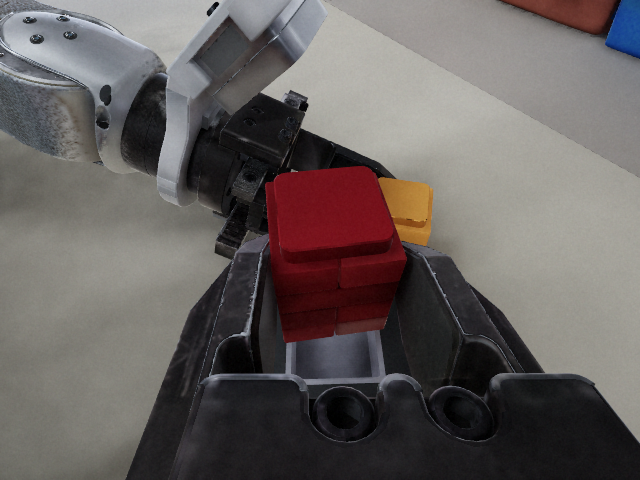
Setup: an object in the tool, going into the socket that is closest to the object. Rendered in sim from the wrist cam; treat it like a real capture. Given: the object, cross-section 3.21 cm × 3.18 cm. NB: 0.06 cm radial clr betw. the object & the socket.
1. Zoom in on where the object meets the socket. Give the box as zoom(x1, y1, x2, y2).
zoom(160, 180, 430, 450)
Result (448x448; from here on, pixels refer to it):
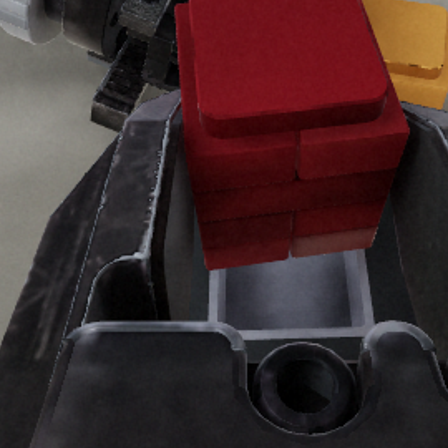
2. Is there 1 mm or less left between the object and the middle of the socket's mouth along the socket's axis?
No
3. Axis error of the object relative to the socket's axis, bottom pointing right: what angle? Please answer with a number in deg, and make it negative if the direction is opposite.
-1
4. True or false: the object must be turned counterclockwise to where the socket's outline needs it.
False
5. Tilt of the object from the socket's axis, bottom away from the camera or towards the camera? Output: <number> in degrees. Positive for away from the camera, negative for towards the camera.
0
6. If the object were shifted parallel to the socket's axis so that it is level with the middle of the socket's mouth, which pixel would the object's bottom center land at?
(277, 247)
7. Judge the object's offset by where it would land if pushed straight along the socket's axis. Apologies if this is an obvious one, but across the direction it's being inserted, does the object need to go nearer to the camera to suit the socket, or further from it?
nearer
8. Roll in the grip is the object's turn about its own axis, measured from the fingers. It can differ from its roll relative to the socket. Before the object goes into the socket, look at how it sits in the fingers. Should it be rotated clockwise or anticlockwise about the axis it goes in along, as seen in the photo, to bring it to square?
It should be rotated clockwise.
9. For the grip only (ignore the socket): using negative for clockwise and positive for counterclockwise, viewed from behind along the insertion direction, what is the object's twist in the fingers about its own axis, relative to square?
8°
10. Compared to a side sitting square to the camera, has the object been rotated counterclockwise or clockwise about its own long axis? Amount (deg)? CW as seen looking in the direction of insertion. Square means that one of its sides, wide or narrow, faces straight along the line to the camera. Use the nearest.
Counterclockwise, 11°
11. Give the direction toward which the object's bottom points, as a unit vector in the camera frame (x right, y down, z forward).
[0.00, 0.63, 0.78]
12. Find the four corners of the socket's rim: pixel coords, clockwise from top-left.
(220, 200), (348, 196), (365, 326), (216, 331)
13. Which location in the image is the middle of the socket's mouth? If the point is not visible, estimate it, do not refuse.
(287, 258)
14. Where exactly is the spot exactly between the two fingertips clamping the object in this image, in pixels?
(283, 117)
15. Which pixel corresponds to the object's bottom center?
(277, 187)
